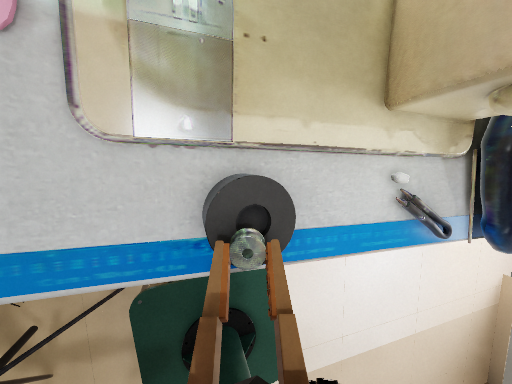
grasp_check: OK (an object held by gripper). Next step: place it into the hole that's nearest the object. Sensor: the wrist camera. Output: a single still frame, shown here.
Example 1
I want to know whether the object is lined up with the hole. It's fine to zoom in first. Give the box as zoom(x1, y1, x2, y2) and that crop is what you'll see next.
zoom(190, 190, 300, 300)
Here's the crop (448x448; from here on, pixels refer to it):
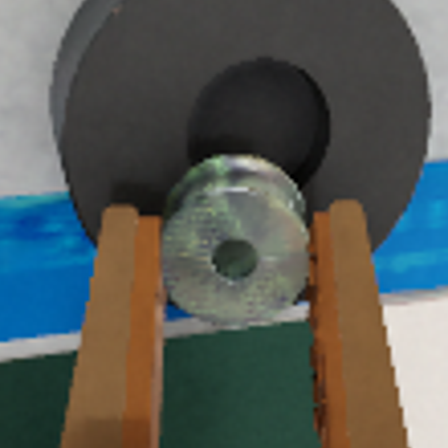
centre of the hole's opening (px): (260, 133)
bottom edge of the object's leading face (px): (235, 283)
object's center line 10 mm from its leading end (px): (234, 256)
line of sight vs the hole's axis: 23 degrees
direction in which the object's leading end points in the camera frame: [-0.04, -0.25, 0.97]
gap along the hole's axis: 17.6 mm
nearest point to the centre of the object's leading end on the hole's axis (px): (295, 164)
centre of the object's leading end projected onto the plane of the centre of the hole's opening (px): (205, 181)
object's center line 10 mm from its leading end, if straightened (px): (254, 246)
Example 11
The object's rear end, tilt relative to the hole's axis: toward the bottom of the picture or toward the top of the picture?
down
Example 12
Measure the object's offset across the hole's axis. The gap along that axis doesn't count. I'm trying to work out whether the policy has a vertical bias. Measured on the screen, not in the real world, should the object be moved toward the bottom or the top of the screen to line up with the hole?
Top
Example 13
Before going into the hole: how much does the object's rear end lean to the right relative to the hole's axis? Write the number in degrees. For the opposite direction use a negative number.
-16
